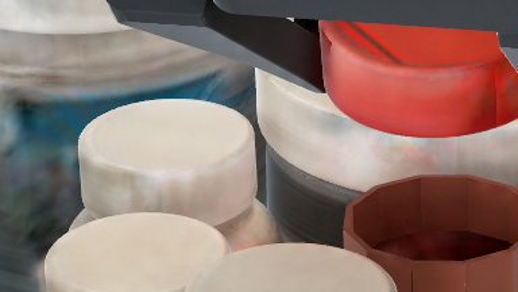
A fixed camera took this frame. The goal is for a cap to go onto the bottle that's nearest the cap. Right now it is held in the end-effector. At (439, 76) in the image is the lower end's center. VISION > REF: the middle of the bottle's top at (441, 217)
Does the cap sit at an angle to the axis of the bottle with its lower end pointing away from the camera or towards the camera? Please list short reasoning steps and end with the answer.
If it were straight, the cap would be seen about 66° from end-on
It's seen about 58° from end-on
Its back end leans 66 - 58 = 8° towards the camera, so its lower end points away from the camera
Answer: away

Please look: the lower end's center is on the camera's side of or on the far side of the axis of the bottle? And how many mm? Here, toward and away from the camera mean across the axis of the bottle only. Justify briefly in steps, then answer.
Lower end at (439, 76), bottle at (441, 217)
Gap along the axis ≈ 32.2 mm
Pushed straight on, it lands at (442, 219)
Its miss has a component of 1.3 px towards the camera
Scale that way ≈ 2.23 px/mm
Offset = 1.3 / 2.23 = 0.6 mm
Answer: 0.6 mm to the camera's side

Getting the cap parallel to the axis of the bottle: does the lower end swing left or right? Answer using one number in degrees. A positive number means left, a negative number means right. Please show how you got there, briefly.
Lower end at (439, 76)
10 mm back along its center line: (437, 34)
If it were straight, that would be at (439, 31)
The difference has a component of 1.6 px left
At about 5.05 px/mm, that's 1.6 / 5.05 = 0.3 mm
Its back end leans asin(0.3 / 10) = 2° that way, so its lower end points right
Answer: 2

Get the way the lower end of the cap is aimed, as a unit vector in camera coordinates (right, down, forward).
[0.12, 0.84, 0.54]

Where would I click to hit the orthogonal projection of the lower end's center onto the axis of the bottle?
(438, 75)

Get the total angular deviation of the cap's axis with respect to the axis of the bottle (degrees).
8
